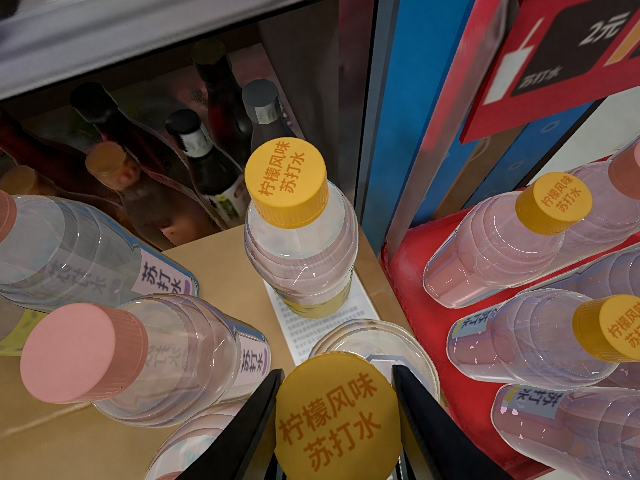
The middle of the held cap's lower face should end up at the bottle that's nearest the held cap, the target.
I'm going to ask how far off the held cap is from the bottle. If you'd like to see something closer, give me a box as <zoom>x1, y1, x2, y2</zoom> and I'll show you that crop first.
<zoom>200, 140, 540, 480</zoom>
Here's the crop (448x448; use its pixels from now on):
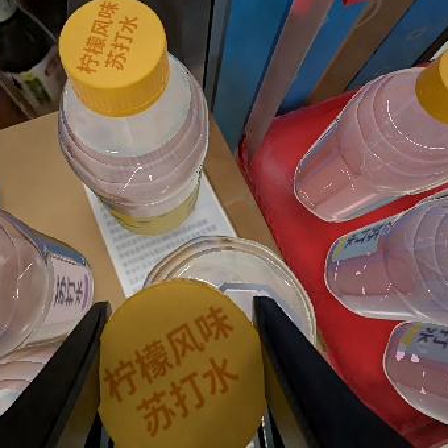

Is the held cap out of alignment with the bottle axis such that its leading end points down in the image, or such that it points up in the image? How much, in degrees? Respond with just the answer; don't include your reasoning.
up, 1 degree

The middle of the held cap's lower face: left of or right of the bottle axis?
left

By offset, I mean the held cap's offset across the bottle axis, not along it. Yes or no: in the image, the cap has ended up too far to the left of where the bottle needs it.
Yes

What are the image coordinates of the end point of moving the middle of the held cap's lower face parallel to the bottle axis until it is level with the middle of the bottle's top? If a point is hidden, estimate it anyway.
(180, 354)

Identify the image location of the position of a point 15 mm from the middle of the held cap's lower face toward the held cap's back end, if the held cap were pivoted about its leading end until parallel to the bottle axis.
(180, 367)

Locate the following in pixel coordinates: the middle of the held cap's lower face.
(180, 357)

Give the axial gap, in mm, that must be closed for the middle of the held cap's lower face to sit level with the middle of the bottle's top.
Can't tell exactly when looking along the axis: roughly 0 to 12 mm. A look from the side would help.

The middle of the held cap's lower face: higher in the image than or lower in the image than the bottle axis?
lower

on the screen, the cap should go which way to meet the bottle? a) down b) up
b

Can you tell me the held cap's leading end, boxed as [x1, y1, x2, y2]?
[105, 277, 256, 446]

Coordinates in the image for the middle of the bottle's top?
(247, 341)

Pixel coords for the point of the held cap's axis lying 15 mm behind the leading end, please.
(179, 370)

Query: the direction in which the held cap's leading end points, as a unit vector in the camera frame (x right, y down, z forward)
[0.06, 0.33, 0.94]

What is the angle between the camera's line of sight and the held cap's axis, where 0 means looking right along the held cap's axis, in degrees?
8 degrees
